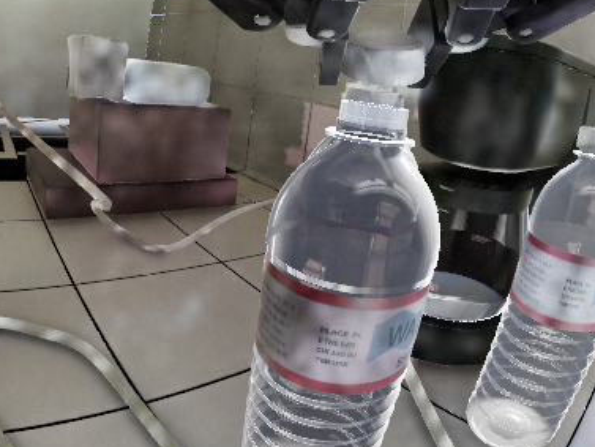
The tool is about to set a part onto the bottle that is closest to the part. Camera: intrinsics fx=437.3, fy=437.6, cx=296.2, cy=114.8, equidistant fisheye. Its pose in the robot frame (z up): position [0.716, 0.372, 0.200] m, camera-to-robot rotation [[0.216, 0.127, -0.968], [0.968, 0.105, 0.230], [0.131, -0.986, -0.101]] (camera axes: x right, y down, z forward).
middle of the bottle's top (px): (374, 104)
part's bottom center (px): (380, 70)
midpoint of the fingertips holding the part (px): (371, 63)
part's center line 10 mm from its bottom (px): (383, 42)
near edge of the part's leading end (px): (379, 86)
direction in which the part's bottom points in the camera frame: [-0.02, 0.90, 0.43]
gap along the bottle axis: 12.1 mm
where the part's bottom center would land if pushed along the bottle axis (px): (376, 105)
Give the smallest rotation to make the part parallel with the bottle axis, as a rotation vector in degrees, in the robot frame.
[-10, -18, 0]
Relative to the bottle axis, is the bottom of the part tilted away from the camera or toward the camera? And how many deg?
away, 20.7 deg
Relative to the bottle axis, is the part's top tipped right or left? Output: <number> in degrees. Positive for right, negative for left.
-1.9
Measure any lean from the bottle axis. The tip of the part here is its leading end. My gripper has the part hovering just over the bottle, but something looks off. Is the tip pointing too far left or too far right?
Too far right.
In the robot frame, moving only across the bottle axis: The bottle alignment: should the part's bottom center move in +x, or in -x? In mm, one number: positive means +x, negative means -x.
-0.6
